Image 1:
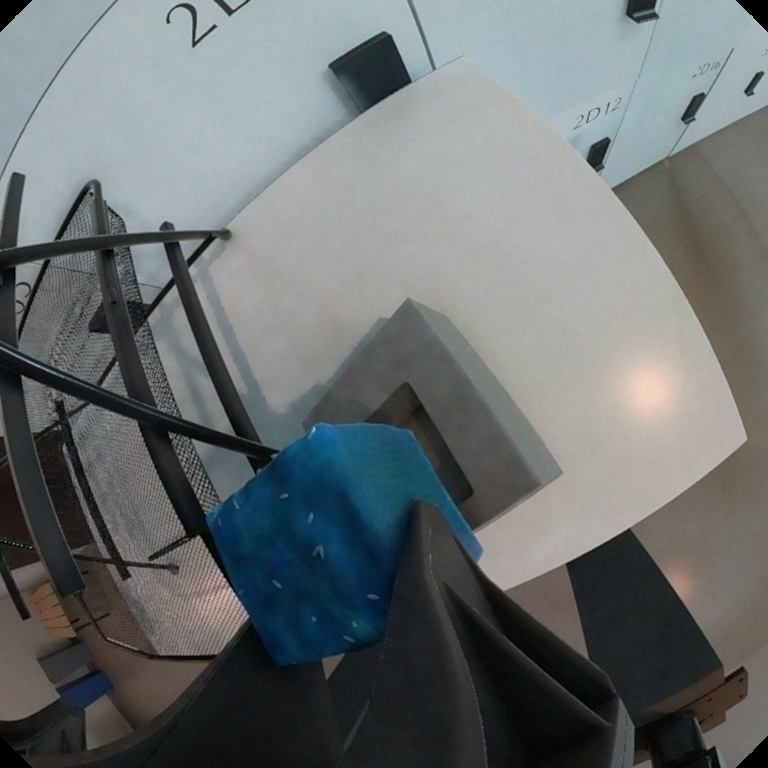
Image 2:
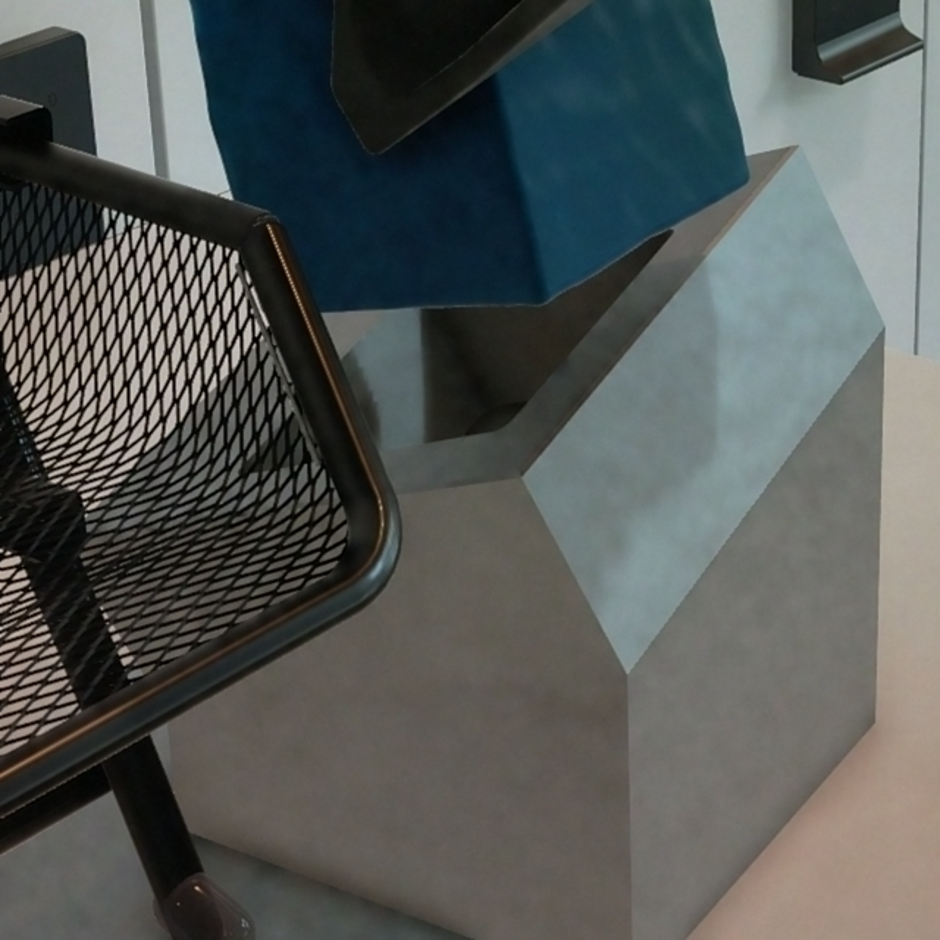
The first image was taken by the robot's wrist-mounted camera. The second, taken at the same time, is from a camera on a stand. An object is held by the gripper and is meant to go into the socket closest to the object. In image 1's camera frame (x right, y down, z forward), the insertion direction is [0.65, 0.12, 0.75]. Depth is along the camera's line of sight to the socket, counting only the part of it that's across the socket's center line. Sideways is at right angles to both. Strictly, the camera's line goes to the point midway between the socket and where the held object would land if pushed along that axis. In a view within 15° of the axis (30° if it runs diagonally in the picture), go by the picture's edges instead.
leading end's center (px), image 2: [506, 247]
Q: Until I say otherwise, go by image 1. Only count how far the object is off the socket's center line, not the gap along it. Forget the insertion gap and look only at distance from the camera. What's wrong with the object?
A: Too close to the camera.
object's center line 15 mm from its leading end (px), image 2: [485, 158]
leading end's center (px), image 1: [386, 524]
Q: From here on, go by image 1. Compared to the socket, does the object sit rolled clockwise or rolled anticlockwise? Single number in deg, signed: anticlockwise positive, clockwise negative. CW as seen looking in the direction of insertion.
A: -3
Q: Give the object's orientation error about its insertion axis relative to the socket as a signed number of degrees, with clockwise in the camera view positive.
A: 3°
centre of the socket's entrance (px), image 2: [455, 350]
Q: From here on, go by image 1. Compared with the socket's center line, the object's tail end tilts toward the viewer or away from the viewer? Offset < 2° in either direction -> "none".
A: toward
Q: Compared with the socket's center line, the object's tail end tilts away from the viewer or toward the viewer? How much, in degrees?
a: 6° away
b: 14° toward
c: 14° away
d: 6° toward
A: b
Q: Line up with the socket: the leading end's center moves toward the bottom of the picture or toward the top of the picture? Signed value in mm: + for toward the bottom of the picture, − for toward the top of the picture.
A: -21.9
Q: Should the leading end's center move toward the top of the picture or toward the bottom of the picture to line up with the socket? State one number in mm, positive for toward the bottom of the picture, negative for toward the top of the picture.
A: -21.9
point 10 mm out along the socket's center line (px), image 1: [377, 474]
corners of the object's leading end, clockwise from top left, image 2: [252, 315], [478, 191], [757, 180], [540, 314]
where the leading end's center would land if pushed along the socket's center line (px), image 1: [412, 517]
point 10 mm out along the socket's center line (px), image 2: [428, 300]
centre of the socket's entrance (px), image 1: [392, 472]
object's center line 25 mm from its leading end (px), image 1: [354, 538]
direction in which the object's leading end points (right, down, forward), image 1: [0.45, 0.14, 0.88]
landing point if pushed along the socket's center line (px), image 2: [554, 338]
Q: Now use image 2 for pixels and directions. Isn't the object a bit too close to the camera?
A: Yes
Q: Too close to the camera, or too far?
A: Too close.
